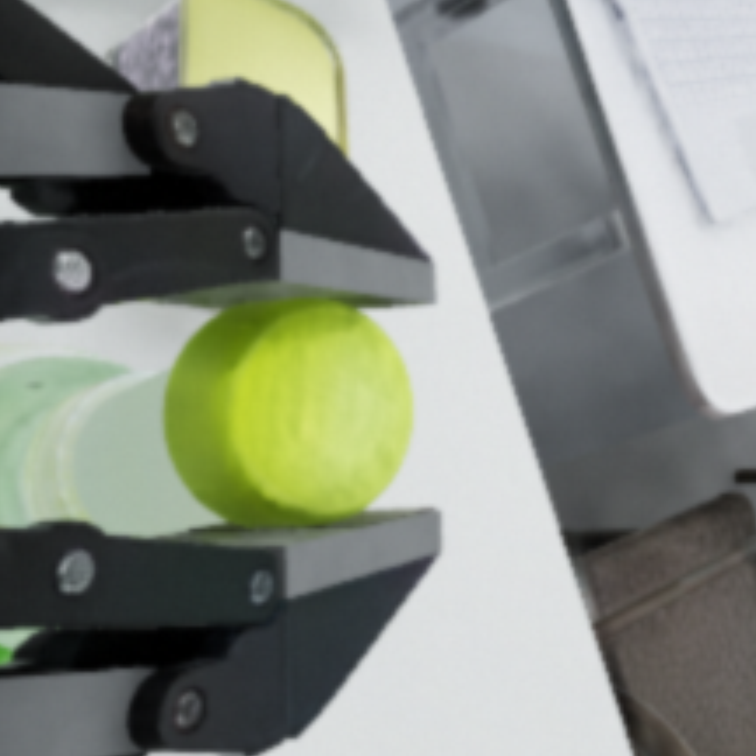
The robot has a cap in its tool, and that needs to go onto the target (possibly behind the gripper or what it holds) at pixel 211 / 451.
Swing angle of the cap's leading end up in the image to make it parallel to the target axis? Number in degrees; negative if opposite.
-13.0
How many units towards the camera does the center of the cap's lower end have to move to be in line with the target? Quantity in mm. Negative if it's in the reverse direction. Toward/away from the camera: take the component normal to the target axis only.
+0.7
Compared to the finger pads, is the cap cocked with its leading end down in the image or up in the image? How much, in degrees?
down, 0.9°
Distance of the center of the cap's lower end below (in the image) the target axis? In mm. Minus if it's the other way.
-1.5
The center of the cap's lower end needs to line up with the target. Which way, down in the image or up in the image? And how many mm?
down, 1.5 mm
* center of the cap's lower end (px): (272, 413)
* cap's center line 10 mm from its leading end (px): (324, 410)
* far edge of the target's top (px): (285, 419)
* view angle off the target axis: 35.6°
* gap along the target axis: 13.7 mm
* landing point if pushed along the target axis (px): (210, 440)
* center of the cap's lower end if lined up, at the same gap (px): (273, 425)
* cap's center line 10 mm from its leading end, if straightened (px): (320, 392)
